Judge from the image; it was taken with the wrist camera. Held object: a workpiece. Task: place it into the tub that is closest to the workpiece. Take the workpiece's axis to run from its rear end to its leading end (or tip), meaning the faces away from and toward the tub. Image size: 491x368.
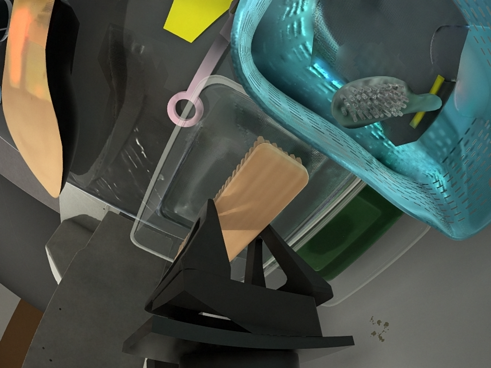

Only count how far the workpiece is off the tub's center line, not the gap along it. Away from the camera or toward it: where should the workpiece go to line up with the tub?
Away from it

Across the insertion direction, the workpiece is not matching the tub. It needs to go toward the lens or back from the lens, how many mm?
Back from the lens, 7 mm.

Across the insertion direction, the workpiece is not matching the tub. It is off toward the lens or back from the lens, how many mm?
Toward the lens, 7 mm.
